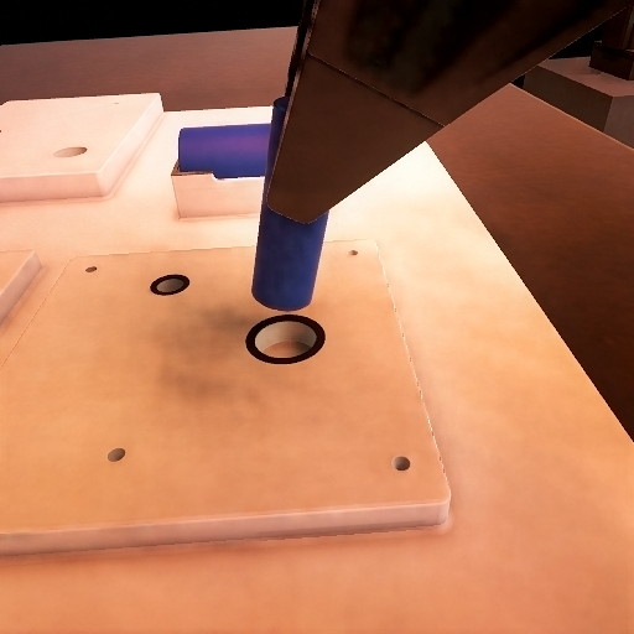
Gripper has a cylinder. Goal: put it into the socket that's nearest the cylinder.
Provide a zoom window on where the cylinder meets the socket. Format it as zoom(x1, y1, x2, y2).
zoom(170, 190, 370, 390)
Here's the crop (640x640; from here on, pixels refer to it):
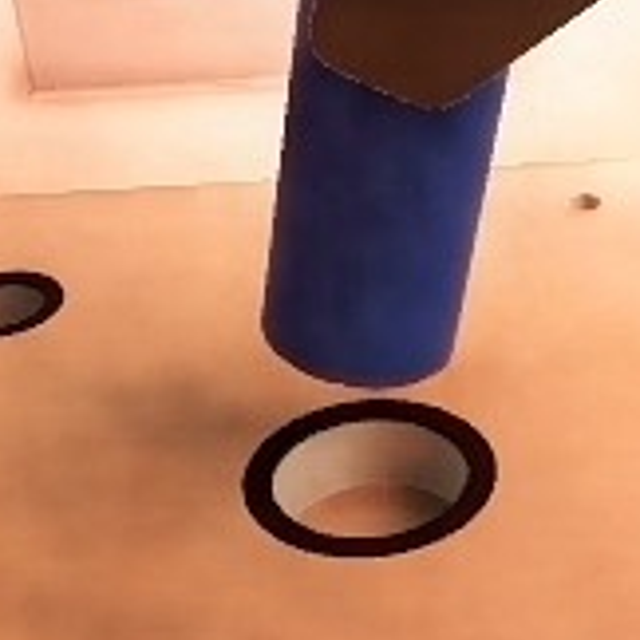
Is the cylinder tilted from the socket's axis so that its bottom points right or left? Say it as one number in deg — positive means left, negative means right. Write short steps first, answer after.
Bottom at (357, 336)
20 mm back along its center line: (391, 121)
If it were straight, that would be at (337, 120)
The difference has a component of 53.9 px right
At about 12.97 px/mm, that's 53.9 / 12.97 = 4.2 mm
Its upper end leans asin(4.2 / 20) = 12° that way, so its bottom points left
Answer: +12
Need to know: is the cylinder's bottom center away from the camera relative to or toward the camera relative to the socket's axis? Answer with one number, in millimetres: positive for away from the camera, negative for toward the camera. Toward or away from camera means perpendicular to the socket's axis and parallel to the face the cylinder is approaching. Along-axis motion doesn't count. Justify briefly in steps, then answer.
Bottom at (357, 336), socket at (369, 473)
Gap along the axis ≈ 12.6 mm
Pushed straight in, it lands at (369, 454)
Its miss has a component of 19.3 px away from the camera
Scale that way ≈ 6.98 px/mm
Offset = 19.3 / 6.98 = 2.8 mm
Answer: +2.8
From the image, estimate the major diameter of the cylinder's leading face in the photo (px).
196 px
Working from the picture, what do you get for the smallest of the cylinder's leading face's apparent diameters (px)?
107 px
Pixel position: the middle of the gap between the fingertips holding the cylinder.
(384, 33)
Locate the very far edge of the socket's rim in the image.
(364, 415)
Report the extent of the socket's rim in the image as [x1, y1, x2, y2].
[271, 414, 467, 537]
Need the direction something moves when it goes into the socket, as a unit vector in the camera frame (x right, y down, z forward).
[0.04, 0.81, 0.59]
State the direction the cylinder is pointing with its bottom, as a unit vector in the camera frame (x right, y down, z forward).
[-0.17, 0.80, 0.57]
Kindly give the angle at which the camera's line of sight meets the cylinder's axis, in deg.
57°
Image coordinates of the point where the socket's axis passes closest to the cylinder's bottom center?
(358, 354)
